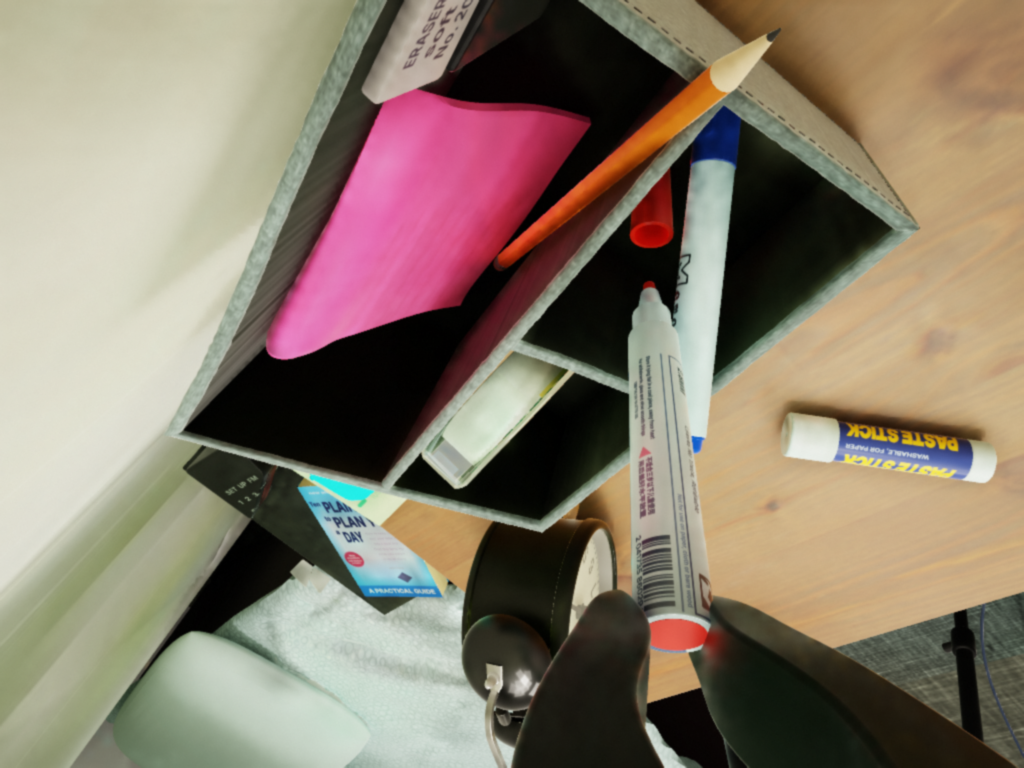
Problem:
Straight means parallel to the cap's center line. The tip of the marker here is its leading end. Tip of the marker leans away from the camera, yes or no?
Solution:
Yes
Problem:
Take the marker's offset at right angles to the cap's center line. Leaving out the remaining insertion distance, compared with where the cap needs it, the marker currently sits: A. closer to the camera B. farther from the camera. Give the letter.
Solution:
A
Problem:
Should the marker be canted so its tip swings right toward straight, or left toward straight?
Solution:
Right
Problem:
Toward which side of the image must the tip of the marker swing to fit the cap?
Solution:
Right
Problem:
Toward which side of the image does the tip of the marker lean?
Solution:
Left
